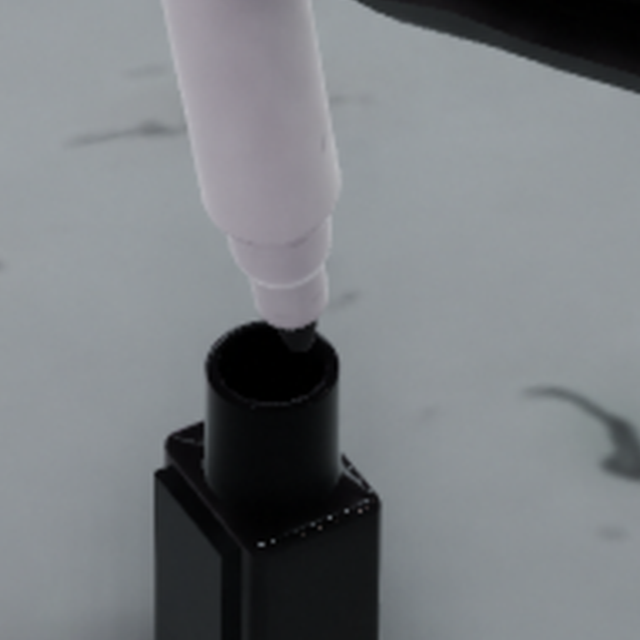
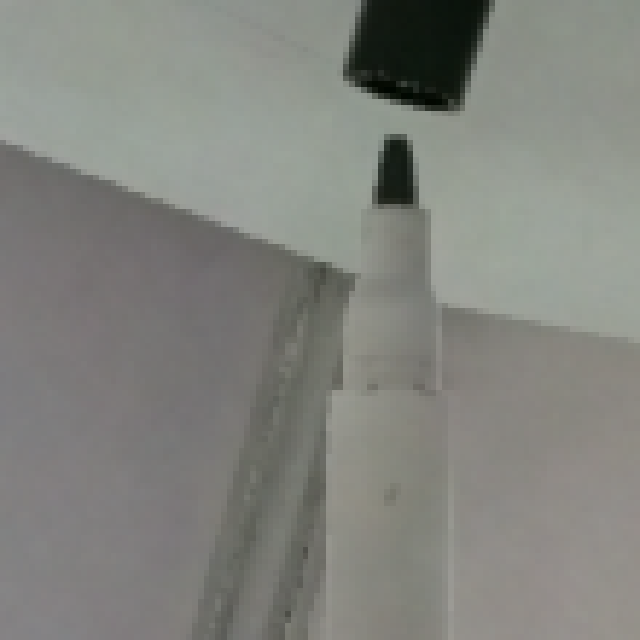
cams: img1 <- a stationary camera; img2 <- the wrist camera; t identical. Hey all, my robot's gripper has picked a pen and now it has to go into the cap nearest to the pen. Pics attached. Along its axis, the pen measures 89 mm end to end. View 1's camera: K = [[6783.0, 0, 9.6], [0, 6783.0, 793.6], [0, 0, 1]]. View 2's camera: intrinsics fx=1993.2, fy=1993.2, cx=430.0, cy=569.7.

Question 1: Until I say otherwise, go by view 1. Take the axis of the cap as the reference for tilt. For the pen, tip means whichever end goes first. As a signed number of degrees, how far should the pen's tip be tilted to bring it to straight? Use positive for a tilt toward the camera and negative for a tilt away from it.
+13°

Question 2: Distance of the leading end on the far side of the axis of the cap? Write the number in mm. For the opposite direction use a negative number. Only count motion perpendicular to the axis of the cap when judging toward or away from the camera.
-1

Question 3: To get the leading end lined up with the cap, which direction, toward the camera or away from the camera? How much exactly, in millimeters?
Away, 1 mm

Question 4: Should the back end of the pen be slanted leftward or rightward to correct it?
It should be slanted rightward.

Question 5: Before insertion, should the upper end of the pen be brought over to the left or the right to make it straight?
right
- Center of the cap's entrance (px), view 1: (272, 364)
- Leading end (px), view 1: (300, 342)
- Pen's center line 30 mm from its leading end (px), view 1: (251, 82)
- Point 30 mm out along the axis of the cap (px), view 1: (271, 29)
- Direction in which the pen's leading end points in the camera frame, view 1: [0.14, 0.50, 0.86]
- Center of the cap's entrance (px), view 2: (401, 93)
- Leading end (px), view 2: (396, 135)
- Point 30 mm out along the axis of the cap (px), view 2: (294, 493)
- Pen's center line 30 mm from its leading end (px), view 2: (389, 554)
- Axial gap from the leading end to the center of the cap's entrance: 3 mm
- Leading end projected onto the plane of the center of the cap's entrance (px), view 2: (409, 89)
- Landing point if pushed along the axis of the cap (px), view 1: (300, 379)

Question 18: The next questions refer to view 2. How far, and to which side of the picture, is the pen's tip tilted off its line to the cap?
14° to the left

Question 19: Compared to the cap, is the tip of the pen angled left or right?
Left.

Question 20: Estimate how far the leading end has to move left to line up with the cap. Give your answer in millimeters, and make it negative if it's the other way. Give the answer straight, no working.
0
